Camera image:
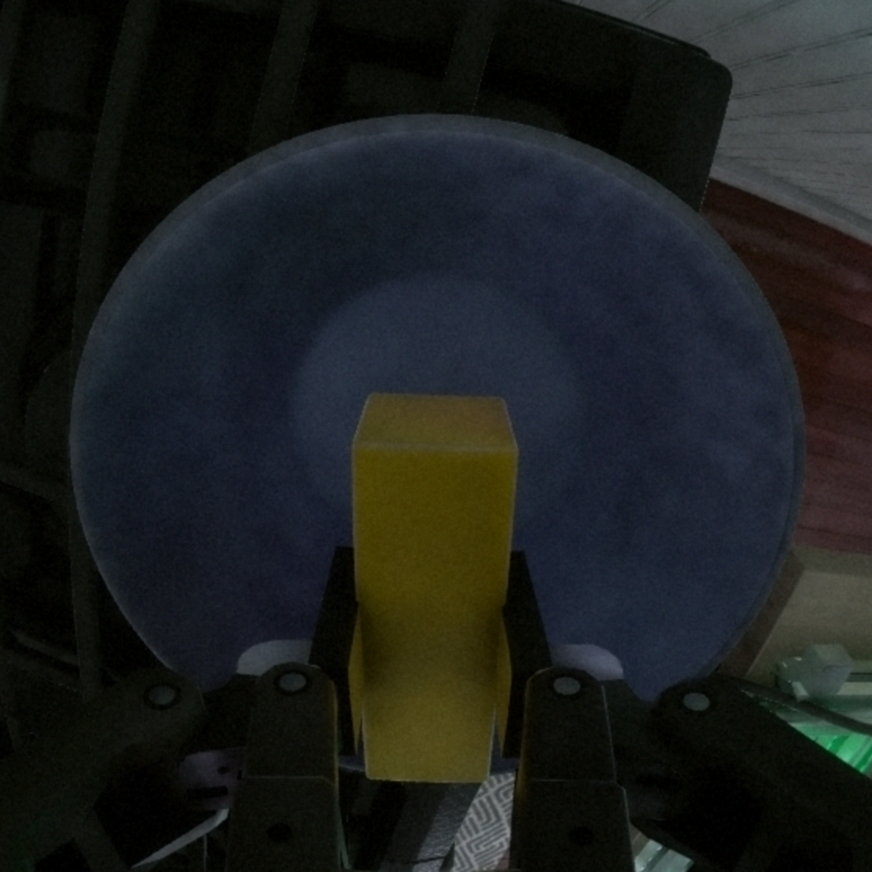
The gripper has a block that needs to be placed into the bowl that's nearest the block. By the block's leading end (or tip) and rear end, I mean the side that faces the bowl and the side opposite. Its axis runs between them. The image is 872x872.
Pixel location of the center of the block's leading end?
(431,570)

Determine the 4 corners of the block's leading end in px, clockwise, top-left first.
(368,391), (504,396), (482,704), (374,700)

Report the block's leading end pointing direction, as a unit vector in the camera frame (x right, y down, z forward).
[-0.03, -0.23, 0.97]

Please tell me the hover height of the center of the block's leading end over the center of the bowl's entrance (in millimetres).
1.6

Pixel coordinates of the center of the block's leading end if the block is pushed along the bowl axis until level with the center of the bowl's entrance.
(431,566)

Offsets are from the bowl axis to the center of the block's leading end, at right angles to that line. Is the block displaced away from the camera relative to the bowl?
Yes

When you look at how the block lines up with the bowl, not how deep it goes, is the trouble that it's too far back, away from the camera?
Yes
